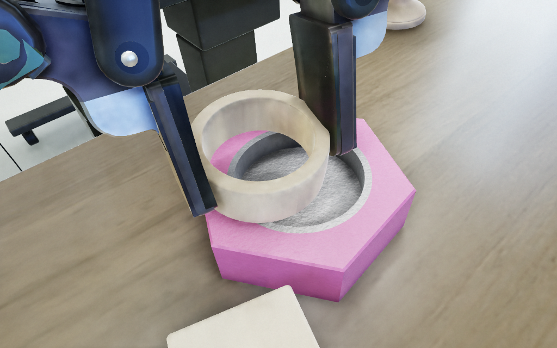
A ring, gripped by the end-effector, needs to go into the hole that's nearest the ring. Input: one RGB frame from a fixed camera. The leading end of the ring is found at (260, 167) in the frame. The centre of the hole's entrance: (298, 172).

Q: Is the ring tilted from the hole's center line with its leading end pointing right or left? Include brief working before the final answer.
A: Leading end at (260, 167)
10 mm back along its center line: (259, 146)
If it were straight, that would be at (257, 144)
The difference has a component of 1.9 px right
At about 3.37 px/mm, that's 1.9 / 3.37 = 0.6 mm
Its rear end leans asin(0.6 / 10) = 3° that way, so its leading end points left
Answer: left
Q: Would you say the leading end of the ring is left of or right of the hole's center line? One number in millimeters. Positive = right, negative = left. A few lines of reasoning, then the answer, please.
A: Leading end at (260, 167), hole at (298, 172)
Gap along the axis ≈ 5.6 mm
Pushed straight in, it lands at (261, 179)
Its miss has a component of 37.3 px left
Scale that way ≈ 3.02 px/mm
Offset = 37.3 / 3.02 = 12.4 mm
Answer: -12.4
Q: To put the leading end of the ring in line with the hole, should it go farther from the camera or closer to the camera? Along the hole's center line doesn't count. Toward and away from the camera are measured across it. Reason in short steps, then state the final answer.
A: Leading end at (260, 167), hole at (298, 172)
Gap along the axis ≈ 5.6 mm
Pushed straight in, it lands at (261, 179)
Its miss has a component of 4.4 px closer to the camera
Scale that way ≈ 2.23 px/mm
Offset = 4.4 / 2.23 = 2.0 mm
Answer: farther
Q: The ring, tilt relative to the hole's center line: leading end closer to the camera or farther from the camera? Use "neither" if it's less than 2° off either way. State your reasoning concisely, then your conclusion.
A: If it were straight, the ring would be seen about 44° from end-on
It's seen about 39° from end-on
Its rear end leans 44 - 39 = 5° closer to the camera, so its leading end points farther from the camera
Answer: farther
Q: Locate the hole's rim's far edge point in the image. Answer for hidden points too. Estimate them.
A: (293, 130)
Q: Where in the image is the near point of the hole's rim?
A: (304, 226)
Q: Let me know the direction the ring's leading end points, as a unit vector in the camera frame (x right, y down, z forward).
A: [-0.01, 0.61, 0.79]
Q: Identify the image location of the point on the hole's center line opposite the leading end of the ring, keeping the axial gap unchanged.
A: (298, 160)
